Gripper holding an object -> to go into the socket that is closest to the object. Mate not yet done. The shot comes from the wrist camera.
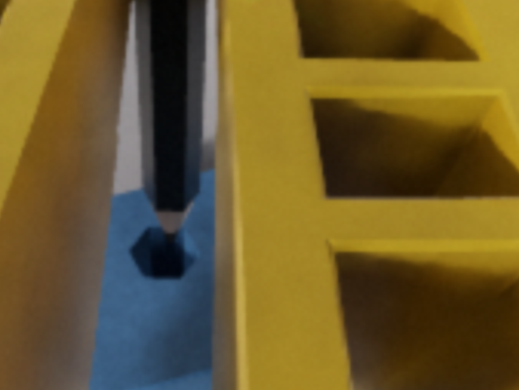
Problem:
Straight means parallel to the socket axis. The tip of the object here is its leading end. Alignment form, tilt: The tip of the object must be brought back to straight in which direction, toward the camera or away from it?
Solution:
The tip must be brought back 2° toward the camera.
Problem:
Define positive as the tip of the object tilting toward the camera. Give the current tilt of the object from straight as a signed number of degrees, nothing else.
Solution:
-2
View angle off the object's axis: 30°
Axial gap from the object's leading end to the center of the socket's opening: 2.4 mm
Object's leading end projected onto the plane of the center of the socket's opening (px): (171, 249)
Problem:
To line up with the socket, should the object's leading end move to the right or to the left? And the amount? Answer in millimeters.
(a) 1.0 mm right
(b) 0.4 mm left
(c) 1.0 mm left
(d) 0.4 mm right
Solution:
c
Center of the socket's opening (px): (164, 252)
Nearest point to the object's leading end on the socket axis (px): (164, 243)
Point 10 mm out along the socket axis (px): (163, 213)
